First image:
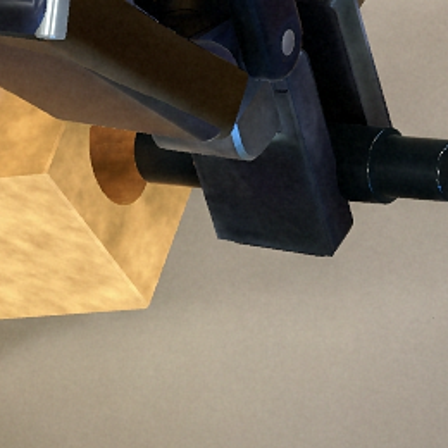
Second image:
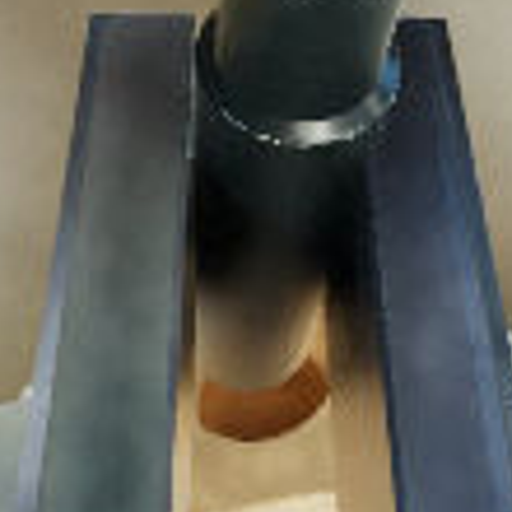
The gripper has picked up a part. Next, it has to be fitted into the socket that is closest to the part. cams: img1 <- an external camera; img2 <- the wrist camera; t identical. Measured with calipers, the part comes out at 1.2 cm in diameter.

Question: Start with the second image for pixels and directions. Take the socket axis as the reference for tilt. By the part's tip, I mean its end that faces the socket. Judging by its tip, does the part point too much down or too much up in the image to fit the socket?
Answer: down
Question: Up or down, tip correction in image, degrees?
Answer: Up 5.2°
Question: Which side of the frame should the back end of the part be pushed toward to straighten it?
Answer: Left
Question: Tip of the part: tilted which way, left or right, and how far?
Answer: 6.9° to the left
